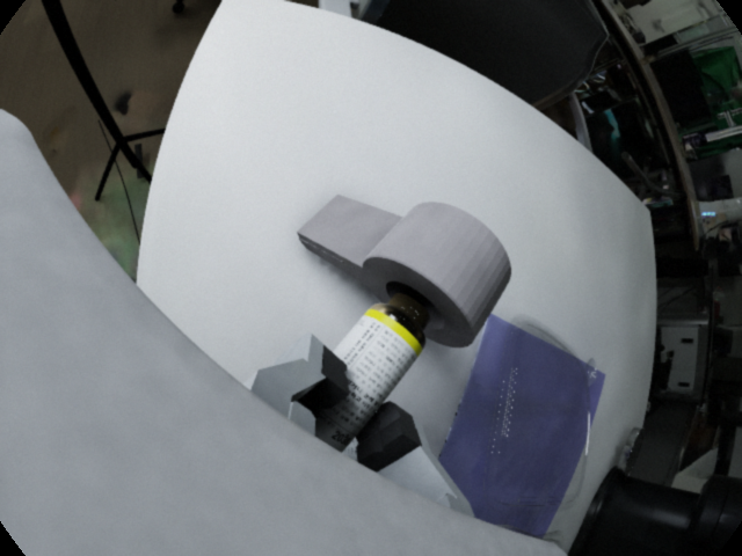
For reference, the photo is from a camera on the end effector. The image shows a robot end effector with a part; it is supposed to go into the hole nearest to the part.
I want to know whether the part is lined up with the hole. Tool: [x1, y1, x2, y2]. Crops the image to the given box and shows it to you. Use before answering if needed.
[270, 240, 540, 510]
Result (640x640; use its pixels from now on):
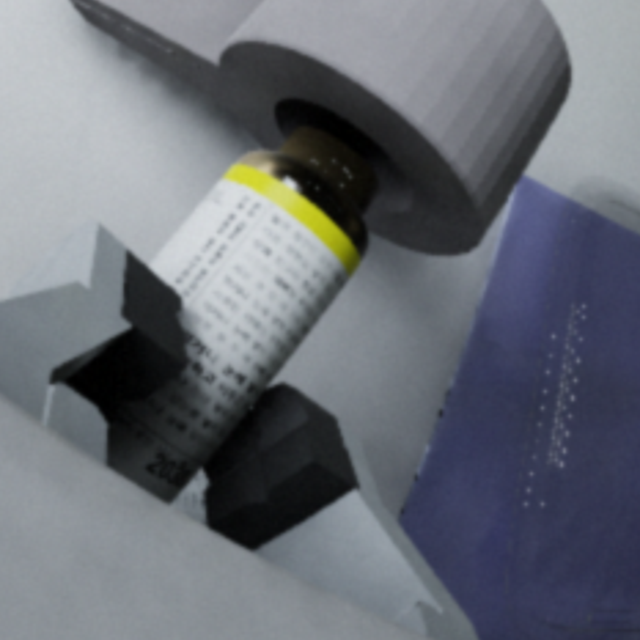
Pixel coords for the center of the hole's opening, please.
(341, 157)
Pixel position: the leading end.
(336, 162)
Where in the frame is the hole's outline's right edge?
(407, 209)
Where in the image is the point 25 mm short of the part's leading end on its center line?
(234, 293)
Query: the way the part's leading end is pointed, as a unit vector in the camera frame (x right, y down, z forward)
[0.62, -0.72, 0.33]
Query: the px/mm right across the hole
6.3
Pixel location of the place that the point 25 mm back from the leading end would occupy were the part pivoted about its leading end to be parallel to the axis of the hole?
(233, 292)
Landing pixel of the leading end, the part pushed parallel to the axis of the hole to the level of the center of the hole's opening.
(348, 147)
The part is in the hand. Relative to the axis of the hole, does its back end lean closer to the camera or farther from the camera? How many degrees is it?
1° farther
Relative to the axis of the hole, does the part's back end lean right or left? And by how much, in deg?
0°
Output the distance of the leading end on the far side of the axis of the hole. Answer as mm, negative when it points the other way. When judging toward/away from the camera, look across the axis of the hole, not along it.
-5.1
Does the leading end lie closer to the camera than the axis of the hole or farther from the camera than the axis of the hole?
Closer
